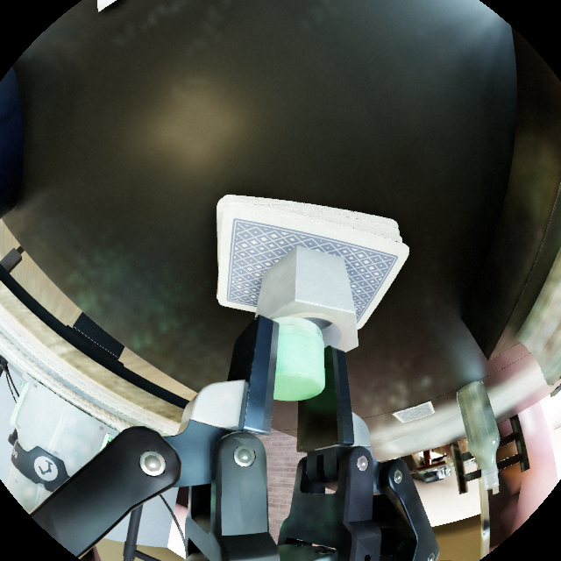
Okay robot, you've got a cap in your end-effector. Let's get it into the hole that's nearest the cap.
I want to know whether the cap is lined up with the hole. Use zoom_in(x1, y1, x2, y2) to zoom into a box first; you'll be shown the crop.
zoom_in(230, 250, 410, 430)
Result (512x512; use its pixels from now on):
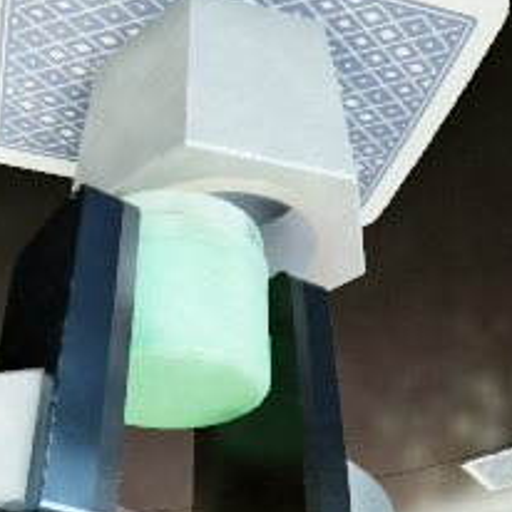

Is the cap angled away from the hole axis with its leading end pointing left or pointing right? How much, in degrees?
Left, 1°

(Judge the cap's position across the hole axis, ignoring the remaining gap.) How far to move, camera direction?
2.9 mm away from the camera.

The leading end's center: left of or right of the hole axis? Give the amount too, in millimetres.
Left, 7.4 mm

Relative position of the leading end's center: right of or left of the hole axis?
Left

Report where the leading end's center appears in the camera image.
(171, 246)

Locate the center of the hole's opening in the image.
(224, 251)

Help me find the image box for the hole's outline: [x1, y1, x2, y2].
[130, 191, 317, 300]

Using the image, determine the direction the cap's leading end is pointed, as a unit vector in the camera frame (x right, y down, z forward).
[0.06, -0.65, 0.76]

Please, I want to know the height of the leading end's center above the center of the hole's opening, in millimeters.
1.4 mm

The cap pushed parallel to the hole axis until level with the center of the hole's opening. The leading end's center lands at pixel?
(172, 238)

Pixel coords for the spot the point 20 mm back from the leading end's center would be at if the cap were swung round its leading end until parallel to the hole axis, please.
(163, 377)
